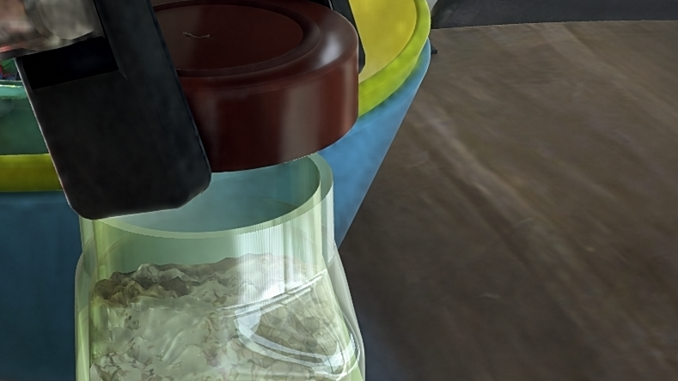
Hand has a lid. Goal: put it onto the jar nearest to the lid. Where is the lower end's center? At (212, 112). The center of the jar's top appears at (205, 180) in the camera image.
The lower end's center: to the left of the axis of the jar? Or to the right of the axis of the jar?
right
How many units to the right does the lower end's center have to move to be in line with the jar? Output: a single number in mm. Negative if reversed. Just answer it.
-1.7
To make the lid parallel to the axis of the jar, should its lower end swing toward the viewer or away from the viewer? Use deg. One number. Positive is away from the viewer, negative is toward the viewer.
0
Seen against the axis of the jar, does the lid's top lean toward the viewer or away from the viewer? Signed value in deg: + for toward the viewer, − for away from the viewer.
0
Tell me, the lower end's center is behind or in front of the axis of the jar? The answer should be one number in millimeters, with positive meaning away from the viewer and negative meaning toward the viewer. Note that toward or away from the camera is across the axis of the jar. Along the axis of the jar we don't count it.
10.2
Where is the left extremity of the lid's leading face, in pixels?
(64, 119)
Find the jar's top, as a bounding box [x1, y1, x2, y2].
[75, 130, 332, 238]
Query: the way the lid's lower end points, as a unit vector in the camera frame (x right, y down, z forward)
[0.02, 0.89, 0.46]
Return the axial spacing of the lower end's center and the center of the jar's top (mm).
6.7
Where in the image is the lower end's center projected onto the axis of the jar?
(202, 139)
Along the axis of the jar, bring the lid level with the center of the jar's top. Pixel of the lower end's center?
(214, 152)
